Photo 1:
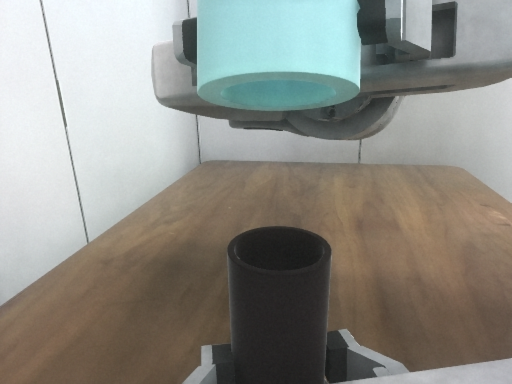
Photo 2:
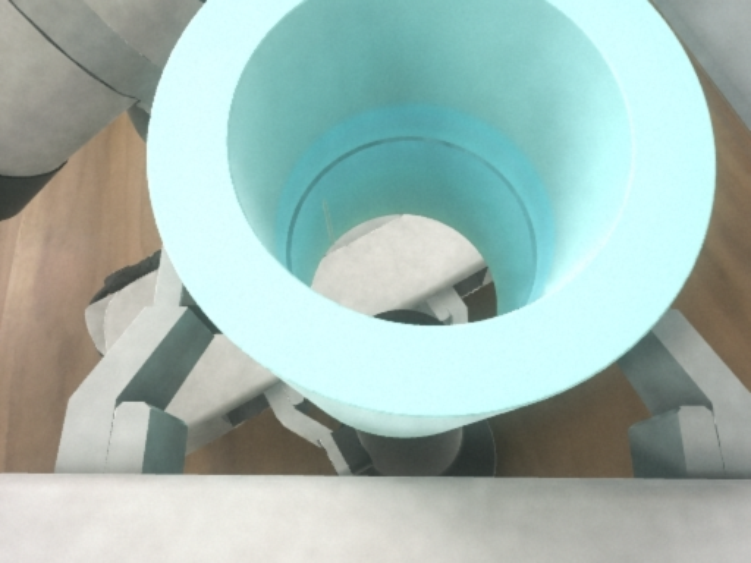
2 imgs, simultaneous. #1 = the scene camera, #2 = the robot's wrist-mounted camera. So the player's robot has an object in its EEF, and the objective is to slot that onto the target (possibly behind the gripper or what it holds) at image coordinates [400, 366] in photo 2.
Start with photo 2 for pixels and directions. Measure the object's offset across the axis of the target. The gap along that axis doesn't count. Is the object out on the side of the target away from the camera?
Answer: No
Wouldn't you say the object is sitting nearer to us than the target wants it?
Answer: Yes
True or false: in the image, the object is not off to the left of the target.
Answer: True
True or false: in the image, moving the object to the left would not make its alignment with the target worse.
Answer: True
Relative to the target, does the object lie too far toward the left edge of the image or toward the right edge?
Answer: It lies too far toward the right edge.
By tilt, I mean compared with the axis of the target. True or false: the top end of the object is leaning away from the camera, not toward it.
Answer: False
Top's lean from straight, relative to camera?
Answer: 16° toward the camera.
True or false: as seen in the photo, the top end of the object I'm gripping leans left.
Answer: False
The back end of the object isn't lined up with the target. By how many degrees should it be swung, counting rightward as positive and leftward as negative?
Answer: -3°
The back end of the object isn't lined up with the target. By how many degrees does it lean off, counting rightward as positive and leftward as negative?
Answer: +3°
